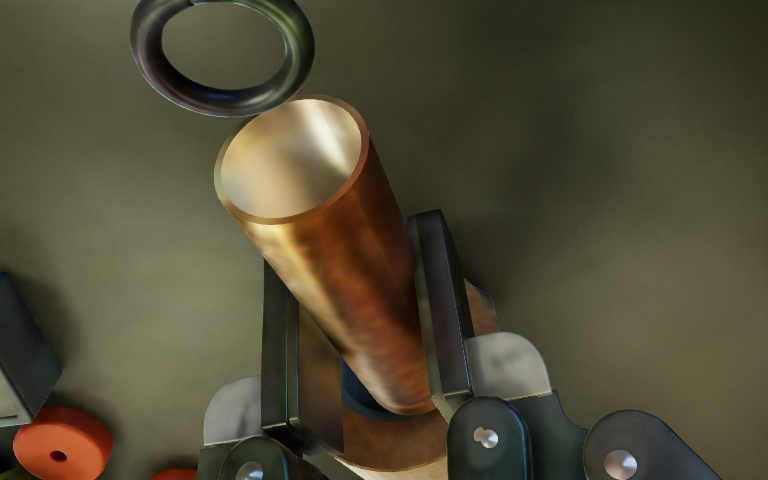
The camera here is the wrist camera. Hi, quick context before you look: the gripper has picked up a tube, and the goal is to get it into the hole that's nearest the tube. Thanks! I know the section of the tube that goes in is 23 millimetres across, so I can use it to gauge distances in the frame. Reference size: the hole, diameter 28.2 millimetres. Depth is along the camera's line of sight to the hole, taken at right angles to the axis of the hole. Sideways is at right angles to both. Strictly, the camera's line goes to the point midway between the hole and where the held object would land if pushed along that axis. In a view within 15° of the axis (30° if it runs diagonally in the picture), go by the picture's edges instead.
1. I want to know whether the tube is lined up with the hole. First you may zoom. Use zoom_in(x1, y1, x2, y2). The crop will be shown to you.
zoom_in(170, 90, 560, 480)
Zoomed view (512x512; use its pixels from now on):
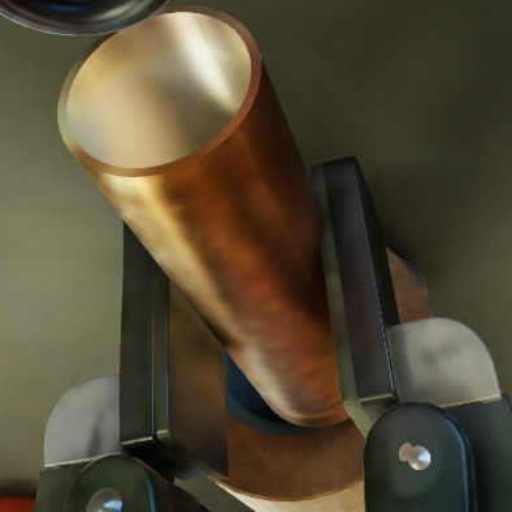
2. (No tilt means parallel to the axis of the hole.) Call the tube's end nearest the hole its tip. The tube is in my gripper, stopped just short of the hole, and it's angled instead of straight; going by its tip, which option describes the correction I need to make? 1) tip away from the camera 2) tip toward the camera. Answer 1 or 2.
1
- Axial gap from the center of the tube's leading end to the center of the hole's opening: 5 mm
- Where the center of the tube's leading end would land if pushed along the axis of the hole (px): (322,372)
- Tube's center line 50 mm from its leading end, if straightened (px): (255,253)
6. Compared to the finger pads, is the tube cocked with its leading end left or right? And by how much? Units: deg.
Left, 1 degree
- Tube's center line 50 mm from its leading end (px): (242,234)
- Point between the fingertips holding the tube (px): (255,206)
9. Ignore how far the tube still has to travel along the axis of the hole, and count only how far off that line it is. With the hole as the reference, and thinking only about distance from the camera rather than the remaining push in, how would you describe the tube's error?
Closer to the camera than the target
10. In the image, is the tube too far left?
No
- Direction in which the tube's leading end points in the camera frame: [0.24, 0.51, 0.82]
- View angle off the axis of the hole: 22 degrees
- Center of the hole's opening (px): (290,349)
